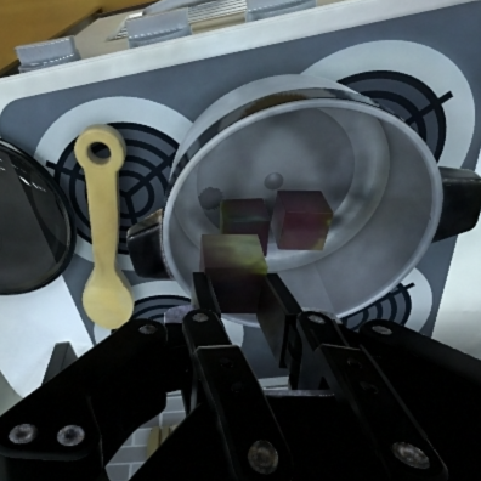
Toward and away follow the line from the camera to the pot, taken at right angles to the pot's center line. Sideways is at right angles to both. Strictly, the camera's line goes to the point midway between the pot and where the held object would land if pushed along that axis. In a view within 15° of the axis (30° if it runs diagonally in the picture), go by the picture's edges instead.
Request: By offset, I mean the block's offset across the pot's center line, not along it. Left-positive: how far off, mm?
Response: 32.3 mm
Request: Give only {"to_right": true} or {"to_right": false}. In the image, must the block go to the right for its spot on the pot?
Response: {"to_right": true}
